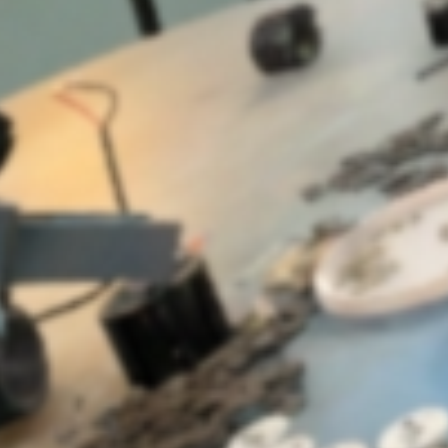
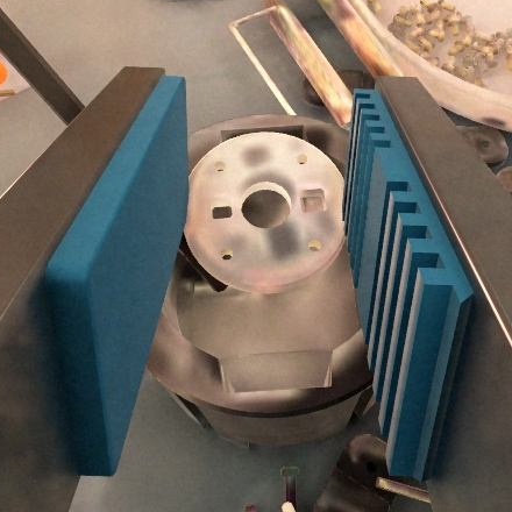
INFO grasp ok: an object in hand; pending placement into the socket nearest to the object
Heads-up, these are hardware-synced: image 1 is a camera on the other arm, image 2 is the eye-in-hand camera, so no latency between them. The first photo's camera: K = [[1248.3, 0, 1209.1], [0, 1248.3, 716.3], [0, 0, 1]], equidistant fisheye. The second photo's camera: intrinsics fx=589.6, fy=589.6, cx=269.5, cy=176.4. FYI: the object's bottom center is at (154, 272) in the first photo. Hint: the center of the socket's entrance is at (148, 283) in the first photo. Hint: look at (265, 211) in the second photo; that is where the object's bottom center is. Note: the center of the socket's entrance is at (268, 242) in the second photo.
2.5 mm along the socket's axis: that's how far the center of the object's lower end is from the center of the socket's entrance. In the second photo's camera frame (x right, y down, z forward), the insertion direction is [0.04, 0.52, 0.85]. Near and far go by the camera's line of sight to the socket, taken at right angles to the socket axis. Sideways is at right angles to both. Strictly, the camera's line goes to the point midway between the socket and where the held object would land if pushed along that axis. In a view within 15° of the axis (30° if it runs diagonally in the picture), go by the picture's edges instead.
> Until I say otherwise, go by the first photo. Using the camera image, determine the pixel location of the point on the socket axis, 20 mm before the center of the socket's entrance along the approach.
(131, 240)

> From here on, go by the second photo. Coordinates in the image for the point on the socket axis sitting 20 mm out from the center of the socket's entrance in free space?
(261, 174)

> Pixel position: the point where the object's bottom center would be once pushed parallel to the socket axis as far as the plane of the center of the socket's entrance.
(266, 219)

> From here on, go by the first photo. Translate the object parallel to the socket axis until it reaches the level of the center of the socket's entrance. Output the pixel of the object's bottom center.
(156, 277)

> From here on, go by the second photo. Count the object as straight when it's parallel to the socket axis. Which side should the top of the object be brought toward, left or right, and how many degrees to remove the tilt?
Left, 3°

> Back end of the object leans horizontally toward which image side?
Right

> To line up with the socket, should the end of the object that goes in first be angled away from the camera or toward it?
toward

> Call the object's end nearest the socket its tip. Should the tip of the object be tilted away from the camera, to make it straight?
No

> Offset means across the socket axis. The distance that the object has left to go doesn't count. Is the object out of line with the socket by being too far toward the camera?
No

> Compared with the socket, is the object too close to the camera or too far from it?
Too far
